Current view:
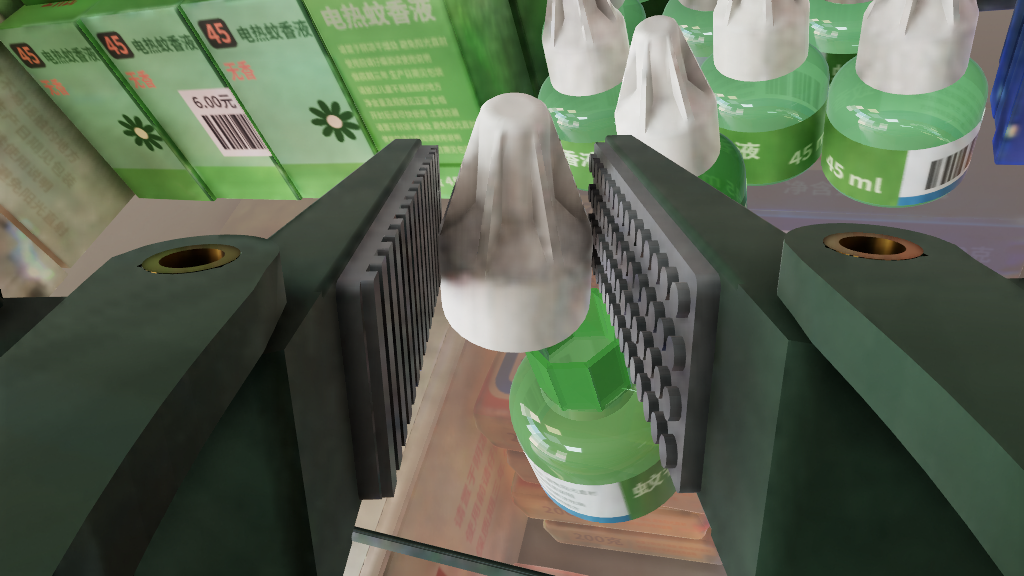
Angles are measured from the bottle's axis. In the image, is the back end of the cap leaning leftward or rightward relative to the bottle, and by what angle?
Rightward, 15°
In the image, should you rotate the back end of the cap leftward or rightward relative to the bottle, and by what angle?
Leftward, 15°
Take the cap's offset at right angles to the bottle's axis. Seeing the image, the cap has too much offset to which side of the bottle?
The left
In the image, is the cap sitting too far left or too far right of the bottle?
Left
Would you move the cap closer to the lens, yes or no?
No
